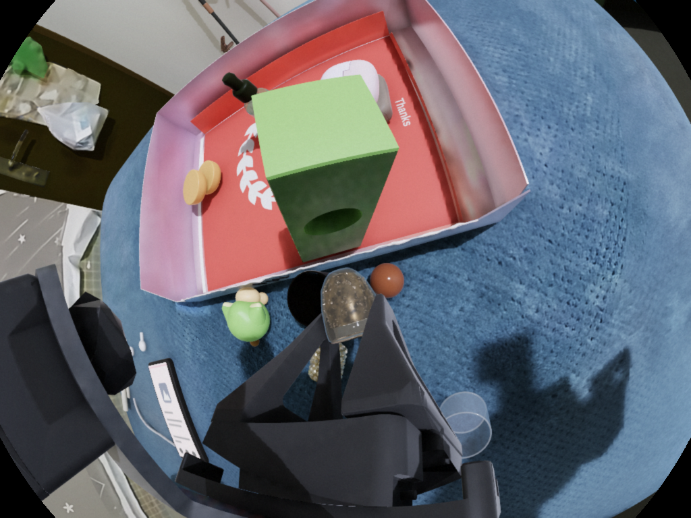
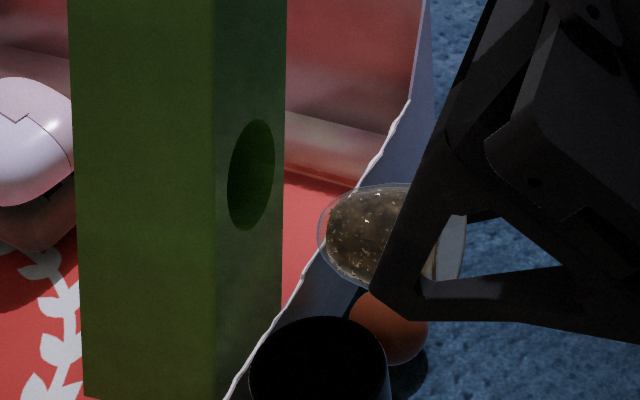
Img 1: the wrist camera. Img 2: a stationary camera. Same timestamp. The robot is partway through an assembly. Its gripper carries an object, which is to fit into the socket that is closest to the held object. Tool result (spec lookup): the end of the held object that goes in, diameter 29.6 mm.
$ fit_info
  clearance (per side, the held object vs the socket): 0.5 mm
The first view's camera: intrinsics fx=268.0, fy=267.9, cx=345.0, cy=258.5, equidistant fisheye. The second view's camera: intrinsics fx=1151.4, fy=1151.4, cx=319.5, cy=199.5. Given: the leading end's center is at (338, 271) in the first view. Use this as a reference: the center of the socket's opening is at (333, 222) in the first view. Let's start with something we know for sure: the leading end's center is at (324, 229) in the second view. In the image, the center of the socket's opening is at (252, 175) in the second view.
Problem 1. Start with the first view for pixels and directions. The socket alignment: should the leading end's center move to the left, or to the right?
Right
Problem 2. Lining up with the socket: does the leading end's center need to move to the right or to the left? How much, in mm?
Right, 4.5 mm
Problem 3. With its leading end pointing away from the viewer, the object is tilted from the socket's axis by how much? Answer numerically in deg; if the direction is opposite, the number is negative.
+1.1
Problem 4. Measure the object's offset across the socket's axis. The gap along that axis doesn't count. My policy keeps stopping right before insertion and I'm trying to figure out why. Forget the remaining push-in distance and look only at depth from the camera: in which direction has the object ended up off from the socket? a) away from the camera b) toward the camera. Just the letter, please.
a
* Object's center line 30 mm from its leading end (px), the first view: (355, 326)
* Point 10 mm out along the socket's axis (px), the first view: (338, 240)
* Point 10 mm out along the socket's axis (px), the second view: (286, 180)
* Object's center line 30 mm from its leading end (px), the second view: (434, 245)
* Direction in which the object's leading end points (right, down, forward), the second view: [-0.93, -0.13, 0.35]
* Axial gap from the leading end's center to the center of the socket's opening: 22.7 mm
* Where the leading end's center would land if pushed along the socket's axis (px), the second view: (246, 216)
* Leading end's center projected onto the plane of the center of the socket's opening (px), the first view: (326, 231)
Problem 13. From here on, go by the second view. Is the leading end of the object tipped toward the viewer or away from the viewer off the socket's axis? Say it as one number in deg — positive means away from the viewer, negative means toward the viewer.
+0.6
